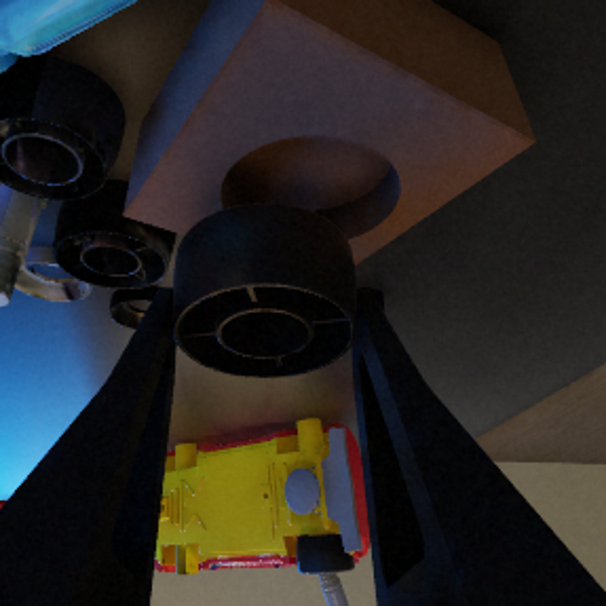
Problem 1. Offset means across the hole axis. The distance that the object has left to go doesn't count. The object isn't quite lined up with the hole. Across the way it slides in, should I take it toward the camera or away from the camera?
toward

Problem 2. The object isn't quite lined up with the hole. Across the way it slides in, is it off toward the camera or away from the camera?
away

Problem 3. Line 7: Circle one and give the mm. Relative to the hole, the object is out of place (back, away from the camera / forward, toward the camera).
Back, away from the camera, 6 mm

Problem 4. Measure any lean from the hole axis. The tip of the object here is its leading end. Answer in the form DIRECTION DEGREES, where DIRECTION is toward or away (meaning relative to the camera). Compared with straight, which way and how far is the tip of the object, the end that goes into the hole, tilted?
away 7

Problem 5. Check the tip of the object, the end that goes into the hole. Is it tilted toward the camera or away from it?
Away from it

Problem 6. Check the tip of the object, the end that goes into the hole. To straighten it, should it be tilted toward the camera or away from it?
Toward the camera

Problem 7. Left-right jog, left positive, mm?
-13 mm

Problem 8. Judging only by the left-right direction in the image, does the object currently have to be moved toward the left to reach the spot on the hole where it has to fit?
No
